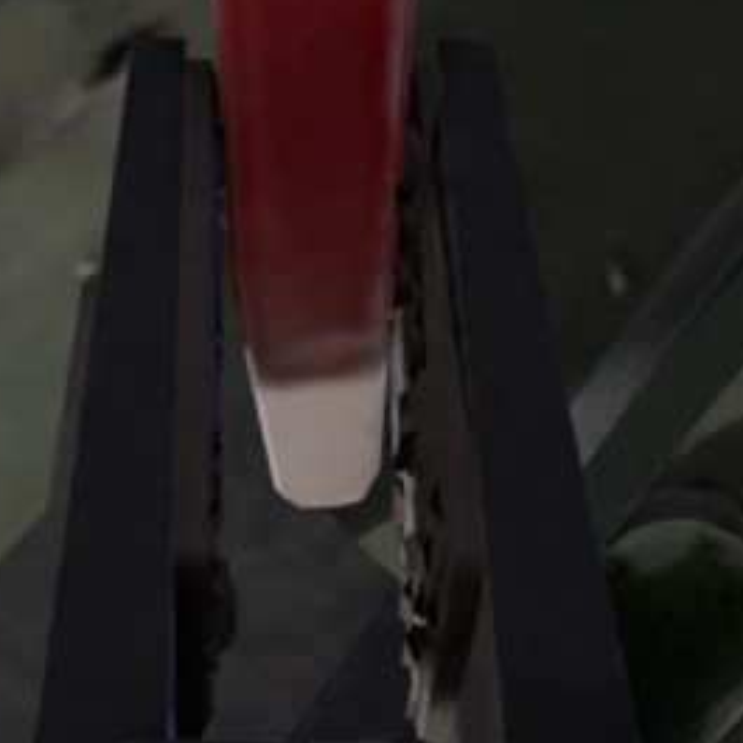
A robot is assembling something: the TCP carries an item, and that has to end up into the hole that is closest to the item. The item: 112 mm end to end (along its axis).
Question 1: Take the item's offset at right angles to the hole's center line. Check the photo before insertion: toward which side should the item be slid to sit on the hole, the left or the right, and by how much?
The left, 18 mm

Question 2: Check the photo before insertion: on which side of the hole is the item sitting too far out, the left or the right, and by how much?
The right, 18 mm

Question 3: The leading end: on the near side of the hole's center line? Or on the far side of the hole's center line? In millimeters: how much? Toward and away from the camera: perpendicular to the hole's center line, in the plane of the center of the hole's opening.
8 mm to the near side

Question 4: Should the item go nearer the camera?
No

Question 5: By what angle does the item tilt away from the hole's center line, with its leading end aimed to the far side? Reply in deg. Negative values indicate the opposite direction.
+3

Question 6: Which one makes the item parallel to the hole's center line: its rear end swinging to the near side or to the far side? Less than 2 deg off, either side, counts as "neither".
far side

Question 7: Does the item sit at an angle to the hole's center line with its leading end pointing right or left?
left

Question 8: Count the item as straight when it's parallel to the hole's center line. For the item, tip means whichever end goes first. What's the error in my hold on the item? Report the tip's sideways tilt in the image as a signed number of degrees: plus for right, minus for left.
-8°

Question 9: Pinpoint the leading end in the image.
(321, 471)

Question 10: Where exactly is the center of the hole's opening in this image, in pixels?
(154, 613)

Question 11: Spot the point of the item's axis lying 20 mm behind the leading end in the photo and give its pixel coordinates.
(317, 279)

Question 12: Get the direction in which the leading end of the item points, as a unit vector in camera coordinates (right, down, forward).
[0.07, 0.84, 0.53]

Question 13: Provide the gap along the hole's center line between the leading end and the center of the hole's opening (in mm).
17

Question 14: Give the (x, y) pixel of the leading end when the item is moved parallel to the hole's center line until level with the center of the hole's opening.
(354, 620)

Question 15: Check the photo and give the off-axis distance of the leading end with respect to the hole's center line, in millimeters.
19
